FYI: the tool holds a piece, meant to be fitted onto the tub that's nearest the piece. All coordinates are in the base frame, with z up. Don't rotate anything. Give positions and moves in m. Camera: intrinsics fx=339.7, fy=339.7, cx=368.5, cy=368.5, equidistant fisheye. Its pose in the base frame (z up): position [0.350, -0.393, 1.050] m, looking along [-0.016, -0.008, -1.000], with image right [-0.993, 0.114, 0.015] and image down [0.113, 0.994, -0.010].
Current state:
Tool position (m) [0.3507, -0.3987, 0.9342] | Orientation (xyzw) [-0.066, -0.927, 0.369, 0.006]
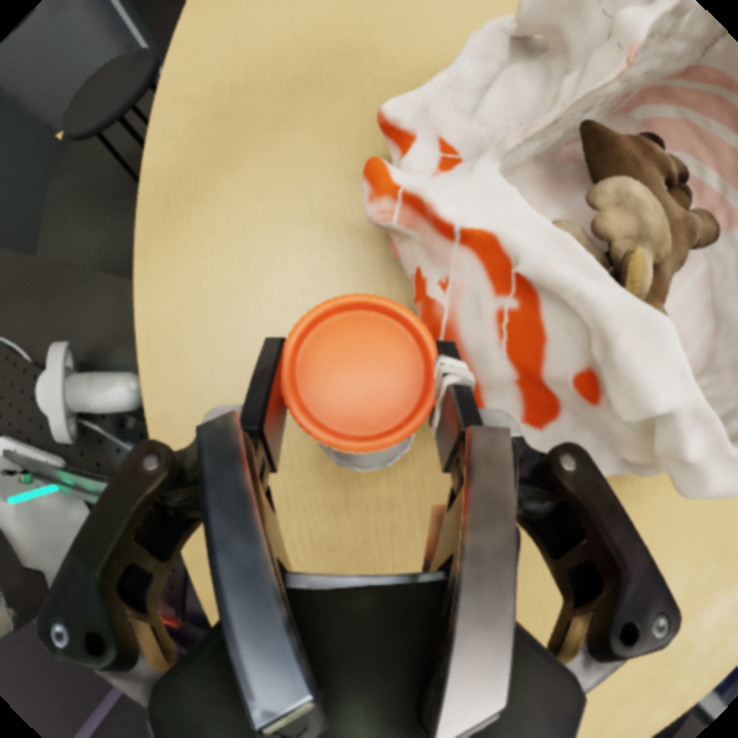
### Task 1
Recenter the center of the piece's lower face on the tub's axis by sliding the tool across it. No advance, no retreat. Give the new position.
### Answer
[0.3510, -0.3790, 0.9342]
